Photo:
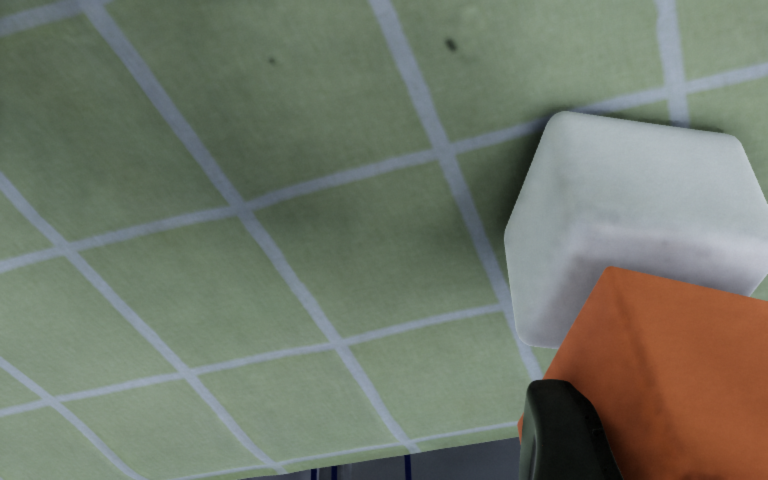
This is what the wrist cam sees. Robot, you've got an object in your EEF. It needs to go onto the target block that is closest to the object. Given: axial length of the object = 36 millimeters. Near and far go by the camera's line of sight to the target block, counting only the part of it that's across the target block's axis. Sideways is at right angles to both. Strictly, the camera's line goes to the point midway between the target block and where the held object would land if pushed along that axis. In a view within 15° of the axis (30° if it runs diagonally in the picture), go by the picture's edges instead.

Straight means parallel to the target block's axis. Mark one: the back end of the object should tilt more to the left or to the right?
left
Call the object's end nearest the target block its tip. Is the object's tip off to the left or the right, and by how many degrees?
The left, 5°
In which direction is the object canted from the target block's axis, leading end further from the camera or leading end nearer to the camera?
Further
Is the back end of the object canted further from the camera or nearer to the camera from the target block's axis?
Nearer
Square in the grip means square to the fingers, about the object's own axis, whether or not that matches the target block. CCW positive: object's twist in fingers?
-16°
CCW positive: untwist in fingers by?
+16°
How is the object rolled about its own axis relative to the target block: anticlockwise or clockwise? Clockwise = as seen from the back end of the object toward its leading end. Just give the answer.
Clockwise
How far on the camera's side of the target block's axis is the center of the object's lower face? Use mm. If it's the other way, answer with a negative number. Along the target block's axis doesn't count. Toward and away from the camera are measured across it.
-5
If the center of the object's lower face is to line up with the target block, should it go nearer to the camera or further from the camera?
Nearer
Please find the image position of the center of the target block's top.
(644, 305)
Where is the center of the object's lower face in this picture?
(660, 369)
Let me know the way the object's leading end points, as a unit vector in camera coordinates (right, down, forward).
[-0.01, -0.61, 0.80]
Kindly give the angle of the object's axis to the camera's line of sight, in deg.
49°
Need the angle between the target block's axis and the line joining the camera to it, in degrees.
54°
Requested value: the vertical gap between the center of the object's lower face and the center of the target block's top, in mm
9 mm
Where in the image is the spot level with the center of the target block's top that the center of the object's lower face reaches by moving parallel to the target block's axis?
(648, 322)
